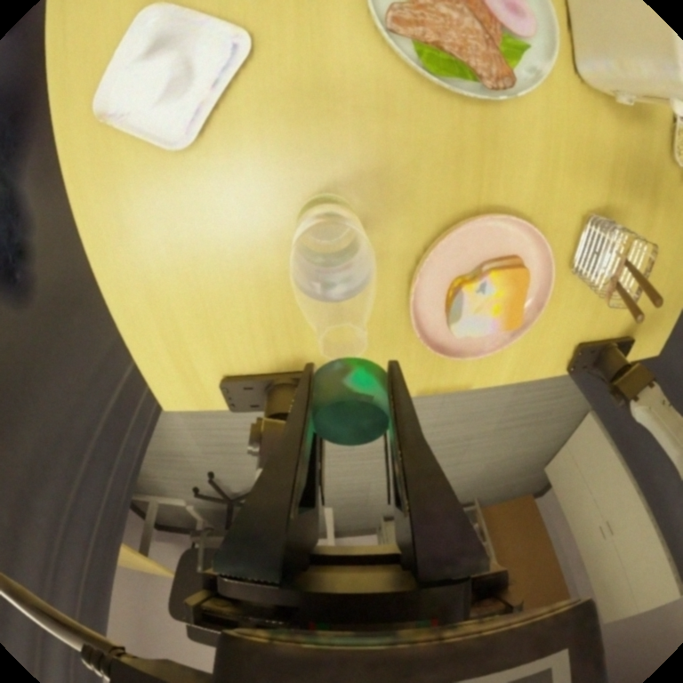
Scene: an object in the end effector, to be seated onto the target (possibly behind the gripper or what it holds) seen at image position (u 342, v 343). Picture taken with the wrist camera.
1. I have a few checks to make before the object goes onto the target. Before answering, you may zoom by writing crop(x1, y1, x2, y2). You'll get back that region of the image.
crop(250, 270, 430, 450)
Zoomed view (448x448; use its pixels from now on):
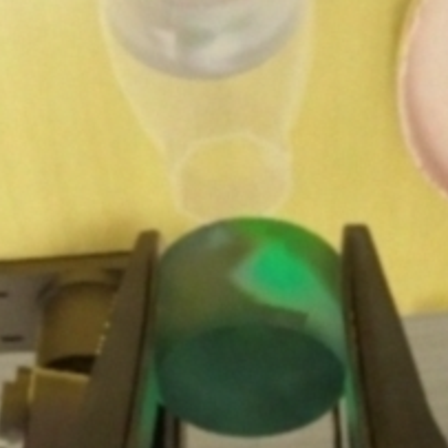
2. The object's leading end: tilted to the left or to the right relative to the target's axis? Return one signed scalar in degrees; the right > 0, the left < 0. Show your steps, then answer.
Leading end at [249, 292]
10 mm back along its center line: [250, 340]
If it were straight, that would be at [256, 340]
The difference has a component of 5.8 px to the left
At about 6.67 px/mm, that's 5.8 / 6.67 = 0.9 mm
Its tail end leans asin(0.9 / 10) = 5° that way, so its leading end points to the right
Answer: 5
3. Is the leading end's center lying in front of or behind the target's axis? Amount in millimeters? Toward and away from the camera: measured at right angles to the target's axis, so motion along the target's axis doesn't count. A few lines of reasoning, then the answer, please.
Leading end at [249, 292], target at [231, 183]
Gap along the axis ≈ 32.5 mm
Pushed straight on, it lands at [232, 168]
Its miss has a component of 14.3 px toward the viewer
Scale that way ≈ 4.11 px/mm
Offset = 14.3 / 4.11 = 3.5 mm
Answer: 3.5 mm in front
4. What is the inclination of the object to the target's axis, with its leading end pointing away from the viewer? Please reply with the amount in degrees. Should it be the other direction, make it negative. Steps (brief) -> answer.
If it were straight, the object would be seen about 47° from end-on
It's seen about 46° from end-on
Its tail end leans 47 - 46 = 1° toward the viewer, so its leading end points away from the viewer
Answer: 1
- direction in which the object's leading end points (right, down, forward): [0.01, -0.61, 0.79]
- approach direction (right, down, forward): [-0.08, -0.61, 0.78]
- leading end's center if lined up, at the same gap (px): [247, 308]
